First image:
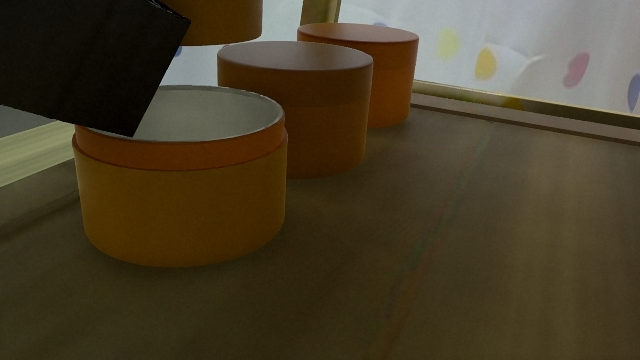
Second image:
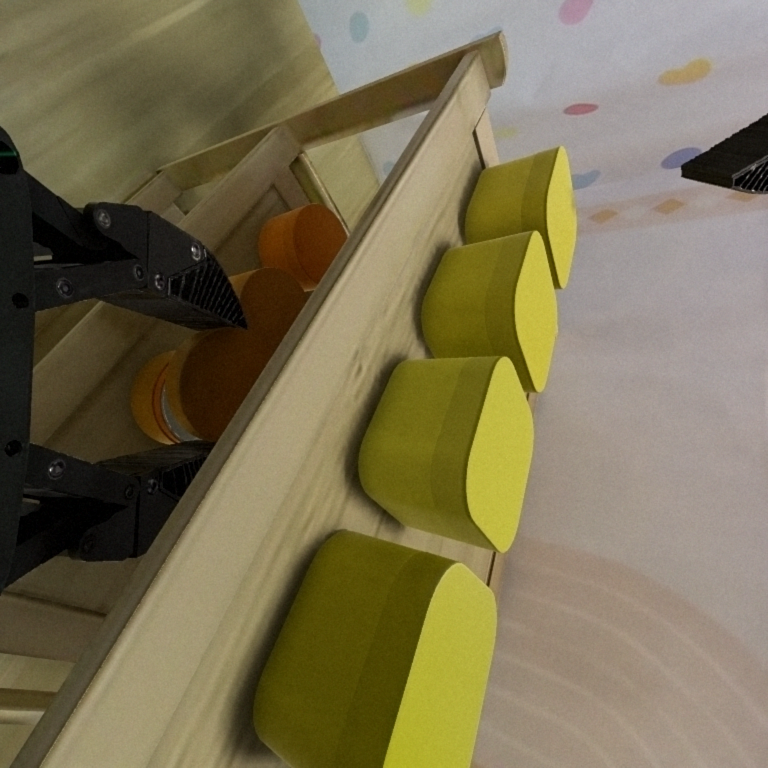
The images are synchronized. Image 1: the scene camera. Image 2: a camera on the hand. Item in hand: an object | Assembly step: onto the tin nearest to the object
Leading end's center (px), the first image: [154, 28]
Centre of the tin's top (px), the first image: [183, 107]
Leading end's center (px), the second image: [222, 385]
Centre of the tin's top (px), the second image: [212, 399]
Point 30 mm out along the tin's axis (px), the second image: [250, 402]
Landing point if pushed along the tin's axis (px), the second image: [200, 384]
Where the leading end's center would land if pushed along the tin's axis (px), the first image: [157, 99]

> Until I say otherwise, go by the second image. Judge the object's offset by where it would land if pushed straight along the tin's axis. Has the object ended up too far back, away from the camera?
No

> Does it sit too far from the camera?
No.

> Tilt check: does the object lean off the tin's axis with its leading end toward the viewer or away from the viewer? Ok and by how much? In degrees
0.5° toward

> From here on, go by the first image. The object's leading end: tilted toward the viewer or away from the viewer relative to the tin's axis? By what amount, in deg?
0.8° toward

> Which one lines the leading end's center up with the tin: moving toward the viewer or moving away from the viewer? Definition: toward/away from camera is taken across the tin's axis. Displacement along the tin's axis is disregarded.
Toward

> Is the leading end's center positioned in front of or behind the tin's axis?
Behind
